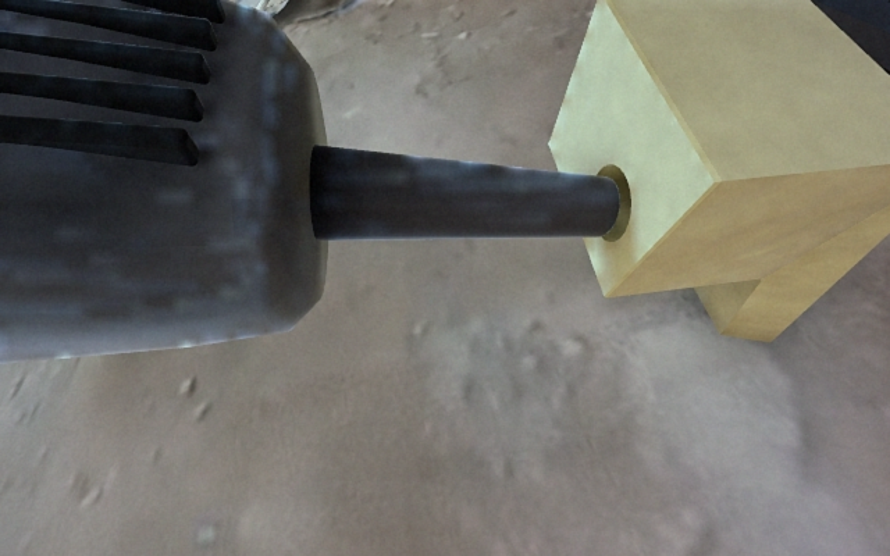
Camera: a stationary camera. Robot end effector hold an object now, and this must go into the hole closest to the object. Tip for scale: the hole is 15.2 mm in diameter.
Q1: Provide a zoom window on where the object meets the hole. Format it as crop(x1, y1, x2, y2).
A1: crop(360, 90, 660, 390)
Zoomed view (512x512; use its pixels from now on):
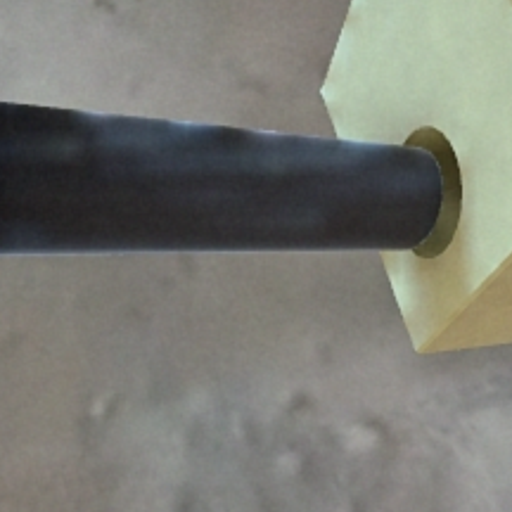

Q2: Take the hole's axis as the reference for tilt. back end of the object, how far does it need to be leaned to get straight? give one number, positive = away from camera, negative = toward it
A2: +5°

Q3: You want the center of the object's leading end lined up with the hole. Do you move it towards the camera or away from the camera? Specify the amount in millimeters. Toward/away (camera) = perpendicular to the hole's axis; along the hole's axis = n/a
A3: Away, 0.5 mm

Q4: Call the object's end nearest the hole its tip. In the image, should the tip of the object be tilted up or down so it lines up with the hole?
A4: up

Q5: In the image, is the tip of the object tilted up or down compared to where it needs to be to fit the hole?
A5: down

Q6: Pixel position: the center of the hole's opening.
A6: (424, 193)

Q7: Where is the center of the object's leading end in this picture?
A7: (414, 199)

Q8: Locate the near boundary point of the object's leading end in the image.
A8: (447, 197)

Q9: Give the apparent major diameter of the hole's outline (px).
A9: 133 px

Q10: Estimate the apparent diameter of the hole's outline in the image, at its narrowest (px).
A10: 70 px

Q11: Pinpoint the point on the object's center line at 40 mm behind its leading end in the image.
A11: (67, 183)

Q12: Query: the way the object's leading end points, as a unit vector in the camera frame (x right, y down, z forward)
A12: [0.98, 0.01, 0.18]

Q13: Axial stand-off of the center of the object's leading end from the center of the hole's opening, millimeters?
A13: 1.5 mm

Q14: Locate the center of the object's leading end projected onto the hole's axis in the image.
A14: (411, 195)

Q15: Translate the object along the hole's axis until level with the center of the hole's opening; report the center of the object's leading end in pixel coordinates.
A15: (426, 198)

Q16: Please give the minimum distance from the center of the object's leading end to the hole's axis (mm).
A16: 0.8 mm
